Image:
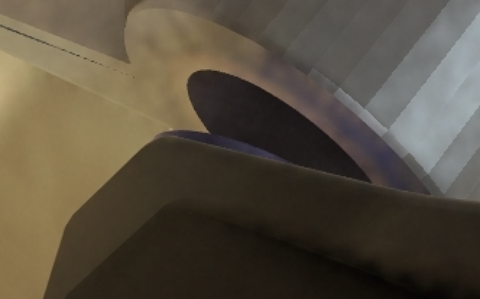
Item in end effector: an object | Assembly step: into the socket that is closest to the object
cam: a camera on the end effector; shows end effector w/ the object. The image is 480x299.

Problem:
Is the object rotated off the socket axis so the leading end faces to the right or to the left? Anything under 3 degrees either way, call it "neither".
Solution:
left

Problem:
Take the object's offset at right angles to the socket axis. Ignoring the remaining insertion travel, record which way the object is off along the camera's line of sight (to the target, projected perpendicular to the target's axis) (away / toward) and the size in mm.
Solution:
Toward, 3 mm

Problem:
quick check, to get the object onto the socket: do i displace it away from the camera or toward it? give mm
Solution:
away from the camera, 3 mm

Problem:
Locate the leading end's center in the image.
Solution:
(255, 187)

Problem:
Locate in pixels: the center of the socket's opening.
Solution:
(286, 158)

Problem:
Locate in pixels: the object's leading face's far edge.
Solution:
(235, 214)

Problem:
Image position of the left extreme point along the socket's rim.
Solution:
(188, 78)

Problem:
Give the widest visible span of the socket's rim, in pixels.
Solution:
253

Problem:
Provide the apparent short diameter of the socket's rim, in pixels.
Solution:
81

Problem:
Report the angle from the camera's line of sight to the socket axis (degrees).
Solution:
72

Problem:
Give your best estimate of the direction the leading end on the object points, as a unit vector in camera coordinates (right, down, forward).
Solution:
[0.37, -0.86, 0.35]

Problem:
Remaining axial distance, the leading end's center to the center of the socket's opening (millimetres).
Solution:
4 mm

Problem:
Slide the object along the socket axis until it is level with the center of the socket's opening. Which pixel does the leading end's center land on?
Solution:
(289, 146)
